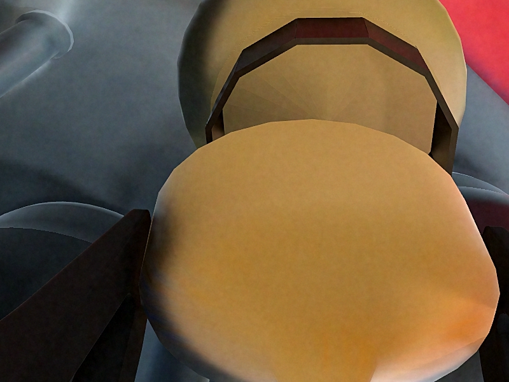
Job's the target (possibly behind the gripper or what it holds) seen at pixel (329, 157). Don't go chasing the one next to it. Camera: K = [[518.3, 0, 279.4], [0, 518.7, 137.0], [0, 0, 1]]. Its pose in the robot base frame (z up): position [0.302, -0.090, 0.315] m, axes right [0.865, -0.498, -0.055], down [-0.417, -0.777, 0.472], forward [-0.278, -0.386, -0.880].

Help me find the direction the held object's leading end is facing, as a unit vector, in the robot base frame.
[0.08, 0.18, -0.98]
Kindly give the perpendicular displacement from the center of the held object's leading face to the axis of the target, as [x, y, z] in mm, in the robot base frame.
[7.8, 5.8, 0.0]
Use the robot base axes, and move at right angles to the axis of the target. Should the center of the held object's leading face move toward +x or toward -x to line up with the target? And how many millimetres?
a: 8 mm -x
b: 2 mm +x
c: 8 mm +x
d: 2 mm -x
c
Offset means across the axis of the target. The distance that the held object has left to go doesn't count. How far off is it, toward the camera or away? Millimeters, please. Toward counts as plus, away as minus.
-9 mm
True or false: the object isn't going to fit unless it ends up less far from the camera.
True
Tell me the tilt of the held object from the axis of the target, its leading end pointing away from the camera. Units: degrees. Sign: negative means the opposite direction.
-11
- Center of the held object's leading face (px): (309, 243)
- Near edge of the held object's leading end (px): (304, 118)
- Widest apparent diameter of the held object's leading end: 316 px
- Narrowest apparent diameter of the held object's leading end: 207 px
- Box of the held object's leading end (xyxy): [153, 120, 469, 327]
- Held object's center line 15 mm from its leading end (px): (310, 311)
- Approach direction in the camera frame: [0.06, -0.47, 0.88]
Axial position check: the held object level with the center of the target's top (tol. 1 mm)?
No
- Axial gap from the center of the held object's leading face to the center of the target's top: 18 mm
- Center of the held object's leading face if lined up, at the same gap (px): (331, 207)
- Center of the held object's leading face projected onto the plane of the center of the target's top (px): (310, 190)
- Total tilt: 11 degrees
